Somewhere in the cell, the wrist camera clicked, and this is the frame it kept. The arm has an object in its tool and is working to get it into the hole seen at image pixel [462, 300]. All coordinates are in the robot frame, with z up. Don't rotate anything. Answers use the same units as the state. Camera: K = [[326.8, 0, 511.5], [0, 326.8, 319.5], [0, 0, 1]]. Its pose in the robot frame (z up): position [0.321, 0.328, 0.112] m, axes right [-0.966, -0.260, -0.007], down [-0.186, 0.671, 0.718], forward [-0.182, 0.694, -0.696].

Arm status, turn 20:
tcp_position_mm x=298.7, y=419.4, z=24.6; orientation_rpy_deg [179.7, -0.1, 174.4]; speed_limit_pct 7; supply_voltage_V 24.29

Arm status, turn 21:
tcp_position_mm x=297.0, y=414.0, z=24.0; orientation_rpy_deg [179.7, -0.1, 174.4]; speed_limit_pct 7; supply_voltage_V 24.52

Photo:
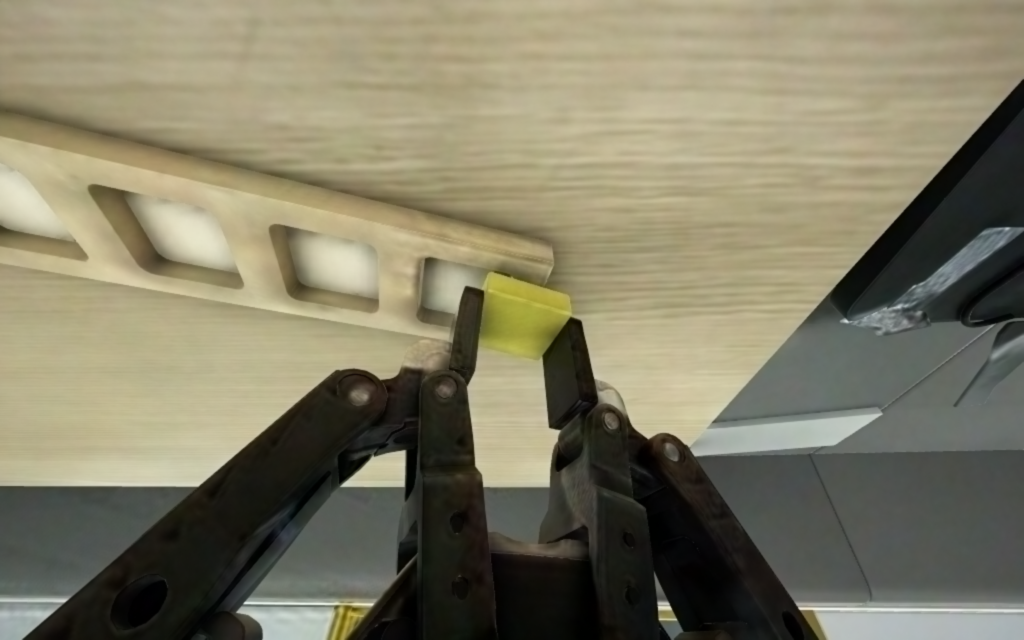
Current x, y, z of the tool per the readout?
x=297.0, y=414.0, z=24.0
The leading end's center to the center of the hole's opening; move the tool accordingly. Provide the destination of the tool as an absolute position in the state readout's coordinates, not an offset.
x=317.8, y=420.1, z=18.2
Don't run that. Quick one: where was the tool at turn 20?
x=298.7, y=419.4, z=24.6
